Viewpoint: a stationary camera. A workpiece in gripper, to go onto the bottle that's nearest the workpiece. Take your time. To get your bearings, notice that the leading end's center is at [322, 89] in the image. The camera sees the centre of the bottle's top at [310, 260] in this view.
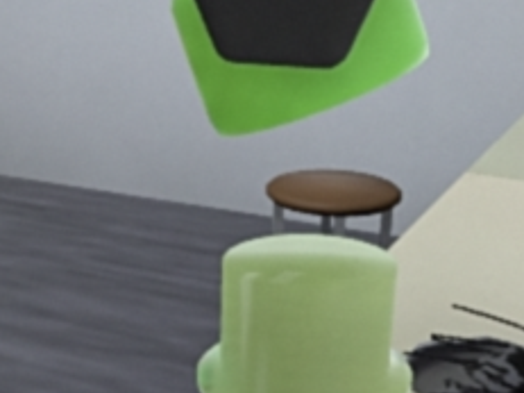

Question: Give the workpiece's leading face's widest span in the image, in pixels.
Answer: 231

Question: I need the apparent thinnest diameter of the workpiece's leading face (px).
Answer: 38

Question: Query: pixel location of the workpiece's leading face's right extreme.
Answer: [430, 50]

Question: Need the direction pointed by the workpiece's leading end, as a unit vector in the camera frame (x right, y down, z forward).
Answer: [0.32, 0.88, 0.36]

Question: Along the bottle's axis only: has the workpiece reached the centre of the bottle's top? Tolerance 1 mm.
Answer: no

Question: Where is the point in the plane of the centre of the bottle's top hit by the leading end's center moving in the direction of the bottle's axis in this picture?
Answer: [313, 260]

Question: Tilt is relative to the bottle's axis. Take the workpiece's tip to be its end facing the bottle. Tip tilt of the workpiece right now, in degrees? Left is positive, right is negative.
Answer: -24°

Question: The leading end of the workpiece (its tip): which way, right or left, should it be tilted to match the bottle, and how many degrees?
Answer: Left, 24°

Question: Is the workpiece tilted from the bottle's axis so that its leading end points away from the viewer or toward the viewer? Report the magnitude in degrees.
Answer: 1° away

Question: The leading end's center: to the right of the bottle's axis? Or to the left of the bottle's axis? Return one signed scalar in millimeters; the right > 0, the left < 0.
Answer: 0.4
